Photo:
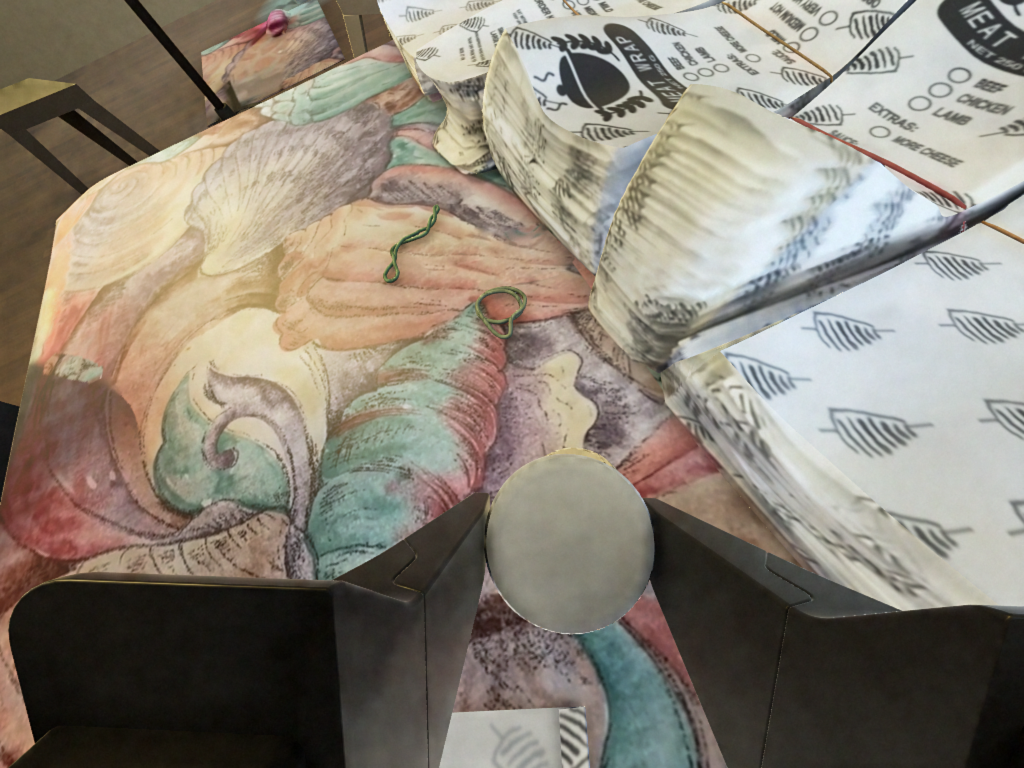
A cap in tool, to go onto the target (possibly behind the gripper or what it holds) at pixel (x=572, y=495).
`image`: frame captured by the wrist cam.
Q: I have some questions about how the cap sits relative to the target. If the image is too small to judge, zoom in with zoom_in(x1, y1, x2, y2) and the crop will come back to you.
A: zoom_in(360, 360, 760, 760)
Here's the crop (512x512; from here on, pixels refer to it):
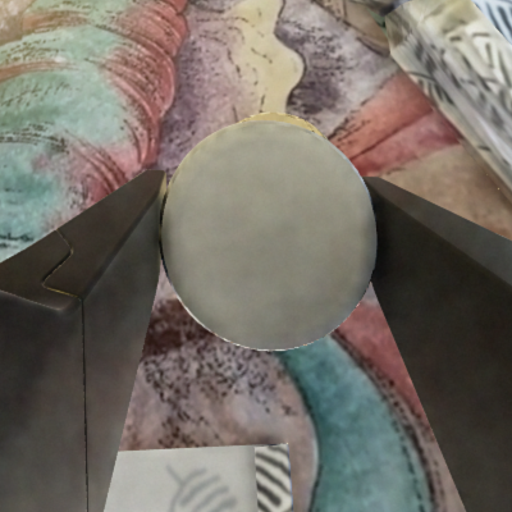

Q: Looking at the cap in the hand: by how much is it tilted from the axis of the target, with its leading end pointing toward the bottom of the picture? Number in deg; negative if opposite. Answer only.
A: -15.3

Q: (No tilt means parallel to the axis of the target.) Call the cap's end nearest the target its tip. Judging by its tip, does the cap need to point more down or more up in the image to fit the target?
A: down

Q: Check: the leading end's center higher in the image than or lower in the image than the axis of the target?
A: Lower

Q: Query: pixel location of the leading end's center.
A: x=263, y=223

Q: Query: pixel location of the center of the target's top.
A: x=271, y=173

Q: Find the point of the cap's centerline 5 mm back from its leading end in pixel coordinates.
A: x=266, y=229

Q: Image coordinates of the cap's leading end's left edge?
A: x=161, y=229

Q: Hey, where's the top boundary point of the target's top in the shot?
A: x=267, y=113

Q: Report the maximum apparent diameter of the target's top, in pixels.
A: 127 px

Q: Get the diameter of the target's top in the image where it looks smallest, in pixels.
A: 121 px

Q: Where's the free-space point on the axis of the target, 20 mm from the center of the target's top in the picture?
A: x=265, y=160

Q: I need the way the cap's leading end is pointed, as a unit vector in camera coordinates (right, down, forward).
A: [0.02, 0.17, 0.99]

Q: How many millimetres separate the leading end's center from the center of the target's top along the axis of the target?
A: Unclear when looking along the axis: probably 30 to 45 mm. A look from the side would settle it.

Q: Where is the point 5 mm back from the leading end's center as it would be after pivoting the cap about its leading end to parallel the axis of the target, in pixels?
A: x=261, y=221

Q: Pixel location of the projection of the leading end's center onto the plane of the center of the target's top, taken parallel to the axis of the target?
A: x=276, y=234

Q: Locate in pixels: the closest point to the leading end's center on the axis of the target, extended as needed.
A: x=257, y=142

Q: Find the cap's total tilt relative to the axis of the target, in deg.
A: 18.4°
